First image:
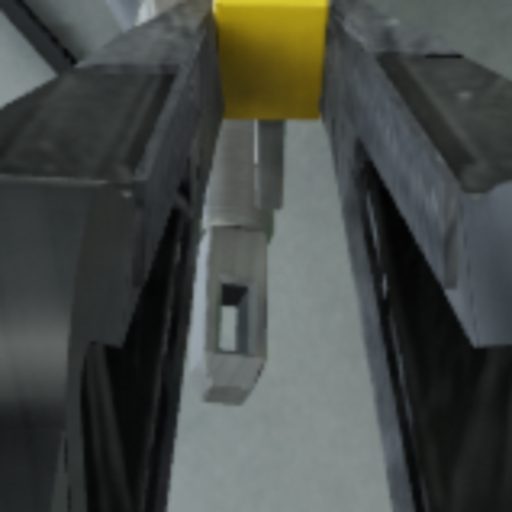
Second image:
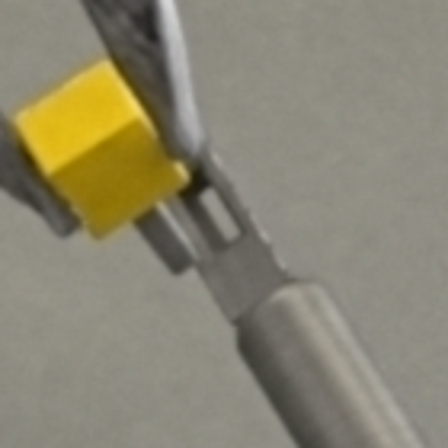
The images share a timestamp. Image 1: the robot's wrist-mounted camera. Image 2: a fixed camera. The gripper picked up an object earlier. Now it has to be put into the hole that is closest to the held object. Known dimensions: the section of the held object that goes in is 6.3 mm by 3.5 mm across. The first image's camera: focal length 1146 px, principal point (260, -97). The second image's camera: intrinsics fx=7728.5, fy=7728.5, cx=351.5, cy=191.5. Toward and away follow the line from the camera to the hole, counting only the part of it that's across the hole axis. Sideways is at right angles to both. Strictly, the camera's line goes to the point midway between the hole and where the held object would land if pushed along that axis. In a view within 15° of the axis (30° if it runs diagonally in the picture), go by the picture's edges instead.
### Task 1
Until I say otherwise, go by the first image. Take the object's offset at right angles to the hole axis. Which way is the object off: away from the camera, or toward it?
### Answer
away
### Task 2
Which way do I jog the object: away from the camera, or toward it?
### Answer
toward
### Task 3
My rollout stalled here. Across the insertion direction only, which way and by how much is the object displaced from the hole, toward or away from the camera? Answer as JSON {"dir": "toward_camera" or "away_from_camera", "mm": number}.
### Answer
{"dir": "away_from_camera", "mm": 8.5}
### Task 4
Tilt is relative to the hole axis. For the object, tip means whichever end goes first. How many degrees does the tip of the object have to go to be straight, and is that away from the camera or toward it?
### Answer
8°, toward the camera
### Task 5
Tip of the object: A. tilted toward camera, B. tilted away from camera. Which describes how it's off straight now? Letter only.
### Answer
B
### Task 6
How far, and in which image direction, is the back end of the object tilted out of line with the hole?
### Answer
13° to the left
